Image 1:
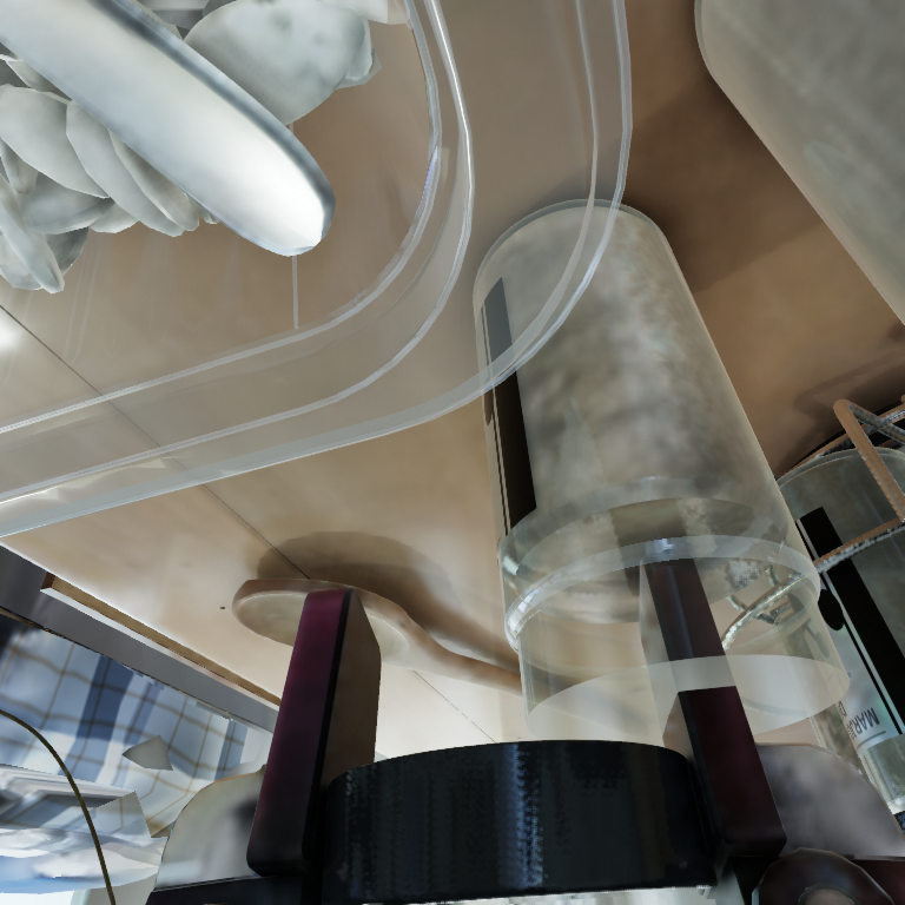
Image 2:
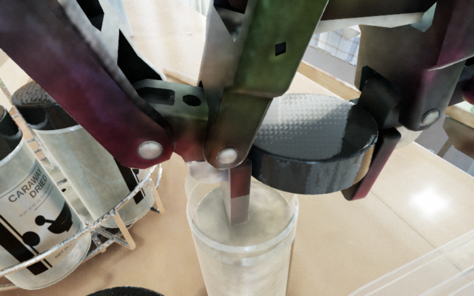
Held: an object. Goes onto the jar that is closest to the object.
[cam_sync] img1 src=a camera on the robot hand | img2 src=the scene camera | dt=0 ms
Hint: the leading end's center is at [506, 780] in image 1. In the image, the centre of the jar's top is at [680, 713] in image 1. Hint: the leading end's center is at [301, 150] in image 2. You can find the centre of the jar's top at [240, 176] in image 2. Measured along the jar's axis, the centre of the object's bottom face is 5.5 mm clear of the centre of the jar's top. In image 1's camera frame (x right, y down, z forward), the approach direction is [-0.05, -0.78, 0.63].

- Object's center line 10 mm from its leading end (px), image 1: [515, 875]
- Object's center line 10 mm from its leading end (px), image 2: [303, 125]
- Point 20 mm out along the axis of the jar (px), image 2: [236, 129]
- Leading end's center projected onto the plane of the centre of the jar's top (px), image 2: [300, 161]
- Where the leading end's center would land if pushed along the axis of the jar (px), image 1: [502, 733]
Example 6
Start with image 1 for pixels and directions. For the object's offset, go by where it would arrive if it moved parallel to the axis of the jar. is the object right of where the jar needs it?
no
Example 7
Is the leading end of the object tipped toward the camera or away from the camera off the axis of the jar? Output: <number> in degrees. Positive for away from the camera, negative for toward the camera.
-2
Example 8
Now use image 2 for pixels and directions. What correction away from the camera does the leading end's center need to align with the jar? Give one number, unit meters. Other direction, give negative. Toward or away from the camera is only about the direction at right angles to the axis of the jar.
-0.009
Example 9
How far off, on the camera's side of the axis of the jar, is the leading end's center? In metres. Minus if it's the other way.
-0.009
